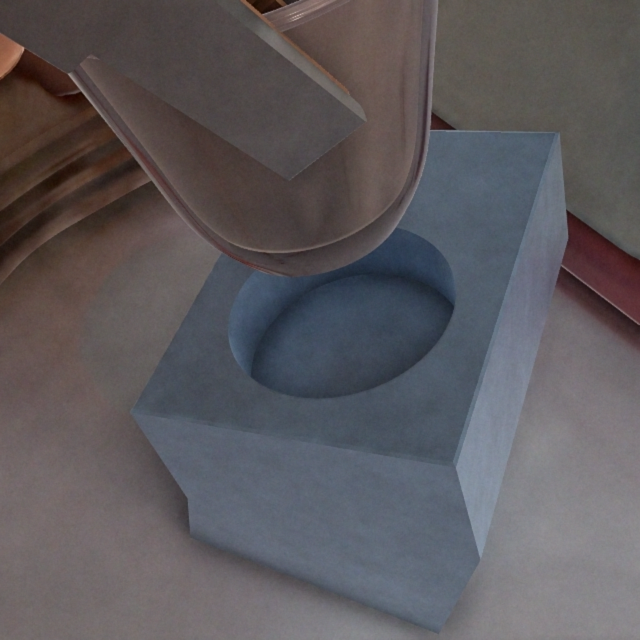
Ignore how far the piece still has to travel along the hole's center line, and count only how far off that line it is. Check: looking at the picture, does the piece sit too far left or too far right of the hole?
Too far right
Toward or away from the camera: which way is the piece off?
Toward the camera
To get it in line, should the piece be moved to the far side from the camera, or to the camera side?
To the far side from the camera, 5.0 mm.
